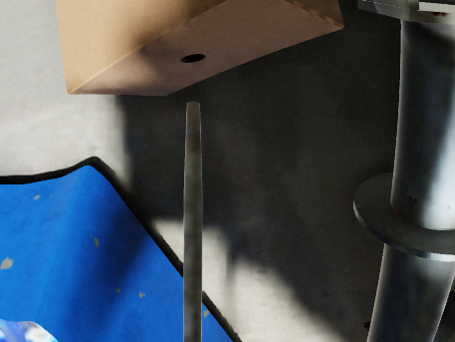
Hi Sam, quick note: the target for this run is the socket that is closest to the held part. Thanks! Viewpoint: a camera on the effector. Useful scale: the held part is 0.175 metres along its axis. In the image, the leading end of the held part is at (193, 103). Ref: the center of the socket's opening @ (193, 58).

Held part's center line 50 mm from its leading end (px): (192, 319)
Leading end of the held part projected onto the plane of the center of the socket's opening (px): (185, 59)
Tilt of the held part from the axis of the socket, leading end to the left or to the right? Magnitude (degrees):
Right, 10°
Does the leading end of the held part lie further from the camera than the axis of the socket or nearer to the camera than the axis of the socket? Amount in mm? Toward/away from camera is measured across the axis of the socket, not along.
Nearer, 0.5 mm
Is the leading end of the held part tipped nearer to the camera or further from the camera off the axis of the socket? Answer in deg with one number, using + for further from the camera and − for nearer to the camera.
5
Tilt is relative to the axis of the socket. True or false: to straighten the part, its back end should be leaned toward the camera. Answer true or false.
false
